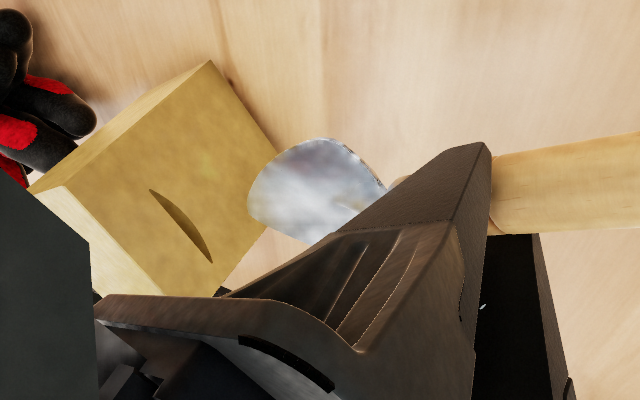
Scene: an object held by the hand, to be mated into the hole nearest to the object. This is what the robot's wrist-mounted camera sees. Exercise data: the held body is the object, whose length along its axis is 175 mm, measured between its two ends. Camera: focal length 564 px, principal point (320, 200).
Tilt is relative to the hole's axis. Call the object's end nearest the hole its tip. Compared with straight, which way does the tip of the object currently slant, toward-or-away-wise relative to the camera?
Away from the camera
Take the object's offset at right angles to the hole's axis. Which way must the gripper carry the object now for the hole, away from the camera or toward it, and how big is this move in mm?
Toward the camera, 7.2 mm.
